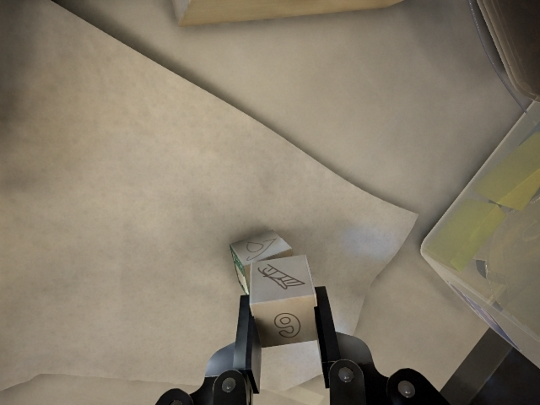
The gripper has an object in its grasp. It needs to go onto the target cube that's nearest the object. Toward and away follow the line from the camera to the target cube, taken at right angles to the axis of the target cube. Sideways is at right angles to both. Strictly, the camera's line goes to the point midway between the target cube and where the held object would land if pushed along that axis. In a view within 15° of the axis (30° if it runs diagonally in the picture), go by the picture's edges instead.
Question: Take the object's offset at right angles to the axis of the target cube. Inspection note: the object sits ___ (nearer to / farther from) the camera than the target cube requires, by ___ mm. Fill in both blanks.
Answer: Nearer to, 2 mm
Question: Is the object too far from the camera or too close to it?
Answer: Too close to the camera, by 2 mm.
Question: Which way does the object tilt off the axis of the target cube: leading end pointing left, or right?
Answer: Right
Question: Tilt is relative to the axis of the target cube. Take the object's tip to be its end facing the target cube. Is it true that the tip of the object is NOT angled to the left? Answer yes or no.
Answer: yes
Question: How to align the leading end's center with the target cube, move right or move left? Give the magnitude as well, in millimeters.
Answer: Left, 4 mm
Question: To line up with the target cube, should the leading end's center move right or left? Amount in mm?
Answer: Left, 4 mm
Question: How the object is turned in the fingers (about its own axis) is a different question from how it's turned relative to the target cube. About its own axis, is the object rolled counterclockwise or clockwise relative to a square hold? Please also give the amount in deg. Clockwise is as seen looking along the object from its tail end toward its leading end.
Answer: Counterclockwise, 1 degree
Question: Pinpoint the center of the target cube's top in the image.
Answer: (272, 278)
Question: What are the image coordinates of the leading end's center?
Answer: (281, 279)
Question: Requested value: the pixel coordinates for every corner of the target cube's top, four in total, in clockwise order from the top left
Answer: (242, 265), (292, 247), (299, 290), (253, 309)
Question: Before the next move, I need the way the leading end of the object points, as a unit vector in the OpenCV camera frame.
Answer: [-0.05, -0.45, 0.89]
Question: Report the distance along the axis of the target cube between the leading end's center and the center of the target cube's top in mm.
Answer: 8 mm
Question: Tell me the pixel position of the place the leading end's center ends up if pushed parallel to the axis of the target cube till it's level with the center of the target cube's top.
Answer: (276, 272)
